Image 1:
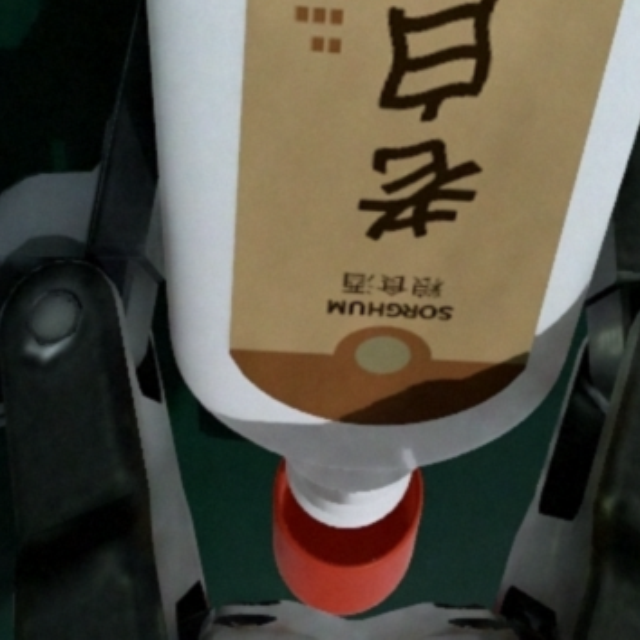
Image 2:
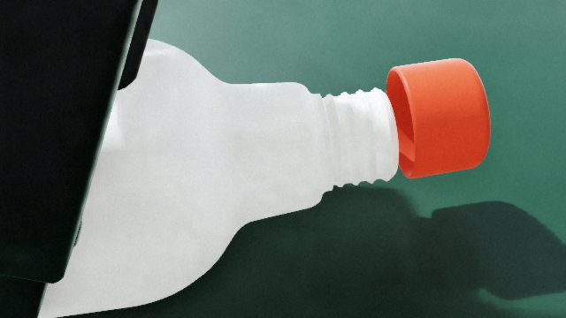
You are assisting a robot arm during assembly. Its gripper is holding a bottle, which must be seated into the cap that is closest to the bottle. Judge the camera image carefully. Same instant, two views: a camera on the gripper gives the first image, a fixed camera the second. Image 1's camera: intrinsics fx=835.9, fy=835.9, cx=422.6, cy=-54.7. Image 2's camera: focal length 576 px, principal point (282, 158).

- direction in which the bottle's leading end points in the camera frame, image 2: [0.99, -0.13, 0.03]
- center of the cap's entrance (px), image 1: (349, 486)
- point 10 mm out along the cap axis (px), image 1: (352, 456)
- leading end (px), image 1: (349, 464)
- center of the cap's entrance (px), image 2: (399, 123)
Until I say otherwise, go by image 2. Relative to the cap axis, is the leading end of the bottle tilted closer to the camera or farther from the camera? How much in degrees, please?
1° farther
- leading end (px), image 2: (387, 133)
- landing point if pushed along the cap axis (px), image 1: (347, 473)
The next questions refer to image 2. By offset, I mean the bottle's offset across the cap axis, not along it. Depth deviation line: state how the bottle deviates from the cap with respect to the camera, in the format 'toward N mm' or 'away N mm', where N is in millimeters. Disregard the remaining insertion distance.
away 1 mm
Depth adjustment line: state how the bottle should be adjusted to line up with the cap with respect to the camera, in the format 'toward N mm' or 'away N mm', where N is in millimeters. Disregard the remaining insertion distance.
toward 1 mm
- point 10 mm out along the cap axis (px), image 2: (361, 129)
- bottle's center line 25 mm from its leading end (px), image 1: (357, 387)
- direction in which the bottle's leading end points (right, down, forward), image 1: [-0.11, 0.86, 0.50]
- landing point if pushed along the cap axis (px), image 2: (399, 132)
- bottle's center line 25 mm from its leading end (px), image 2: (292, 146)
